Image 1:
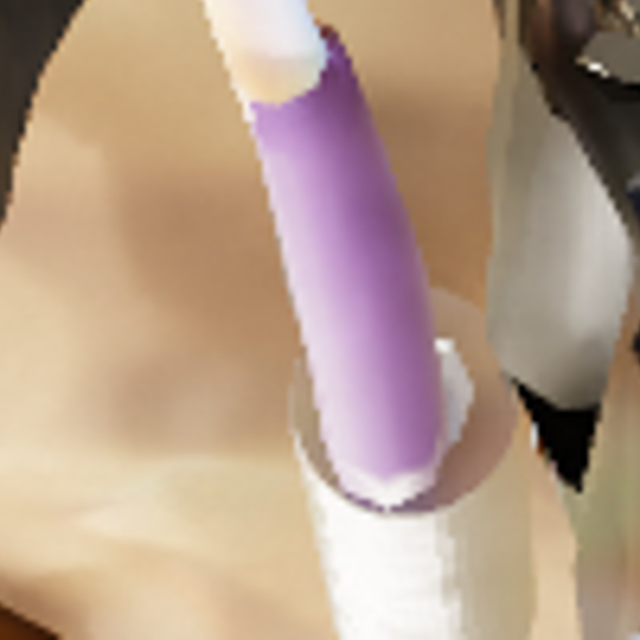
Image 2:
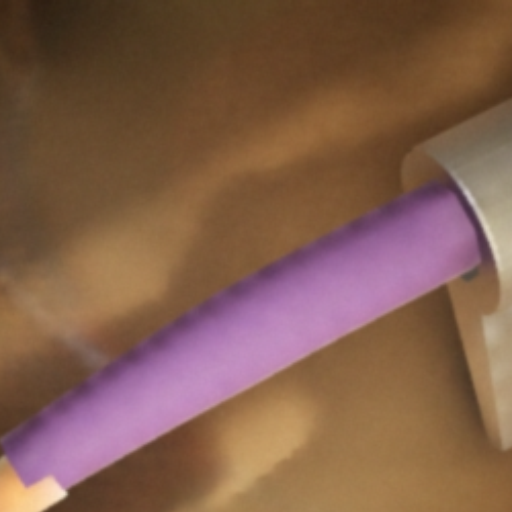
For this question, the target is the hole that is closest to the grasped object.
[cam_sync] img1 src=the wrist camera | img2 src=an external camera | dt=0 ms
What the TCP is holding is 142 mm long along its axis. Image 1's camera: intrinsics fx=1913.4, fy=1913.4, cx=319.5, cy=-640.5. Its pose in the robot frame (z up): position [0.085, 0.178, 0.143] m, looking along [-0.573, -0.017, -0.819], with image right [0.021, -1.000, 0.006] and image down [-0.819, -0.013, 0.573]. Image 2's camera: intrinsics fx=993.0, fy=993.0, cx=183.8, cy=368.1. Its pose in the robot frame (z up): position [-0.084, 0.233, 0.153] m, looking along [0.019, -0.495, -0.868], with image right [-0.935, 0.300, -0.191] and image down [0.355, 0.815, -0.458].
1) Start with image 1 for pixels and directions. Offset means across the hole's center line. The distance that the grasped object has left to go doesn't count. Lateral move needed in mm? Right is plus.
2.6 mm

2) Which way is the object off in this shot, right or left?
It's off to the left.

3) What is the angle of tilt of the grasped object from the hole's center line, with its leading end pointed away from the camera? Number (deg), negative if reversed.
-1

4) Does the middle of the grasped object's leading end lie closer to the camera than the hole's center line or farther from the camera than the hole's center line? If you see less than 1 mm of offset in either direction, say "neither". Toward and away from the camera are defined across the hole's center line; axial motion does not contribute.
Closer

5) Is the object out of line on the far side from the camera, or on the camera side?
On the camera side, 4.8 mm.
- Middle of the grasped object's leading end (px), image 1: (387, 440)
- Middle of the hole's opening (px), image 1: (404, 393)
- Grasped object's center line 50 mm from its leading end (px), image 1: (339, 158)
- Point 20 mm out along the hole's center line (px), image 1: (390, 291)
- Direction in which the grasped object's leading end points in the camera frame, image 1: [0.10, 0.82, 0.56]
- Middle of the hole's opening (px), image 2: (448, 234)
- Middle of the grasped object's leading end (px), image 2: (453, 224)
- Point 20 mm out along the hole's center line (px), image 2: (315, 301)
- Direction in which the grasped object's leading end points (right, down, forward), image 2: [0.89, -0.46, 0.03]
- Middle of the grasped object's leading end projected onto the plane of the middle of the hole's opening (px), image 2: (458, 222)
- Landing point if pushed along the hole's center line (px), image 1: (387, 443)

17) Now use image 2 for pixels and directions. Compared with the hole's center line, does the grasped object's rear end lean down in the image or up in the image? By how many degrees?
Down, 1 deg
